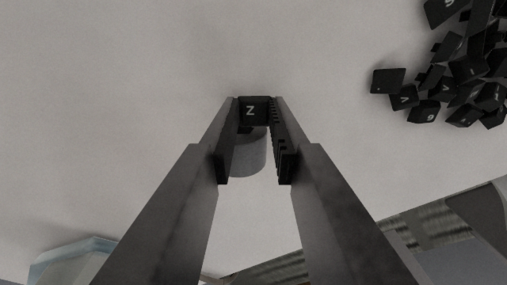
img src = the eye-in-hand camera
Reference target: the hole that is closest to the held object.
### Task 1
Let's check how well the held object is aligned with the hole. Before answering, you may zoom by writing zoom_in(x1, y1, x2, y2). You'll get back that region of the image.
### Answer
zoom_in(210, 50, 310, 150)
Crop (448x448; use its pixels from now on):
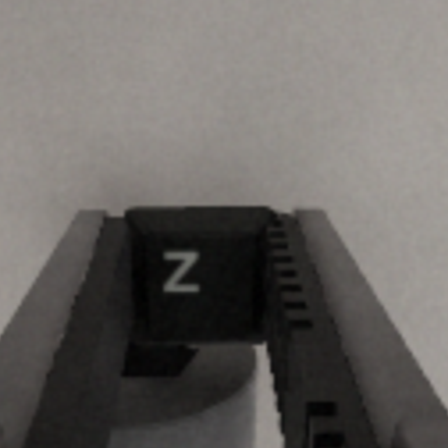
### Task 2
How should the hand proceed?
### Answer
Shift the held object 9.7 mm to the left and 4.6 mm away from the viewer. Then push it straight in.
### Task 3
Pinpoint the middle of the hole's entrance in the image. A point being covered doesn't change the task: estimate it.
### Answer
[129, 355]
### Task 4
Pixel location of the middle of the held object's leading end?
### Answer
[201, 349]
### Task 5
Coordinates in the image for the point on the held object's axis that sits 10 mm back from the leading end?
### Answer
[200, 278]
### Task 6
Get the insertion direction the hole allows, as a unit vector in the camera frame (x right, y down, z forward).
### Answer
[0.01, 0.84, 0.54]
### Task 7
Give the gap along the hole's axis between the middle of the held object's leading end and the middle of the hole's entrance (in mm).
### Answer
3.0
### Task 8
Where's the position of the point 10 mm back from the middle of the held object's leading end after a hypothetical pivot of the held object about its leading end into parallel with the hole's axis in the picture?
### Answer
[200, 278]
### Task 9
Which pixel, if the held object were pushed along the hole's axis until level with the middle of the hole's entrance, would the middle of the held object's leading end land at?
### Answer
[201, 369]
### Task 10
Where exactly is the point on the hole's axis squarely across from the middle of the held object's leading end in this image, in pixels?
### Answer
[127, 335]
